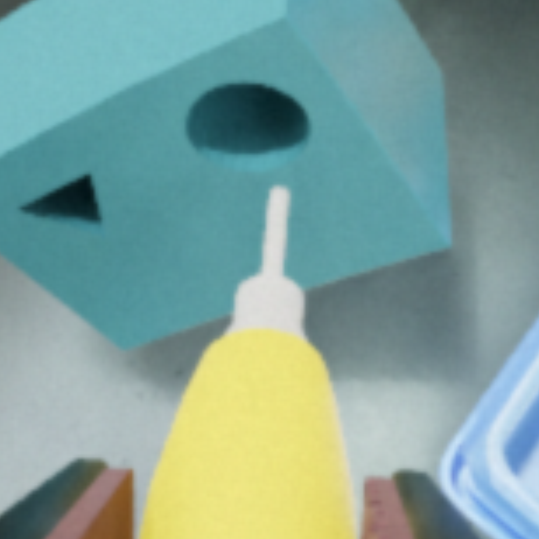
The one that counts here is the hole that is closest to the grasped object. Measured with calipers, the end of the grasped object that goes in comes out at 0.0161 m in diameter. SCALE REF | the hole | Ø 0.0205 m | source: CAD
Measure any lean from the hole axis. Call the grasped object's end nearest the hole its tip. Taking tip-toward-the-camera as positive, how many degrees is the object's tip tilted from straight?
-9 degrees
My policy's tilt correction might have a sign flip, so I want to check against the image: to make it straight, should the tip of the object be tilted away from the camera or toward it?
The tip should be tilted toward the camera.
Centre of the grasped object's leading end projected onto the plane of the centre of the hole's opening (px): [286, 120]
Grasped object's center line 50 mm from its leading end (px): [257, 444]
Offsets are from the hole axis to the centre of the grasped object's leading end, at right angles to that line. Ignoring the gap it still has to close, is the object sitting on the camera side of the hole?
Yes
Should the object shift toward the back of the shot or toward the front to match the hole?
Toward the back
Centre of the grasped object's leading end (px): [279, 194]
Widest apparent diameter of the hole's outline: 125 px
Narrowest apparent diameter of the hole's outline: 88 px
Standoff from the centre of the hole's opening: 17.6 mm
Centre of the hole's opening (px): [247, 128]
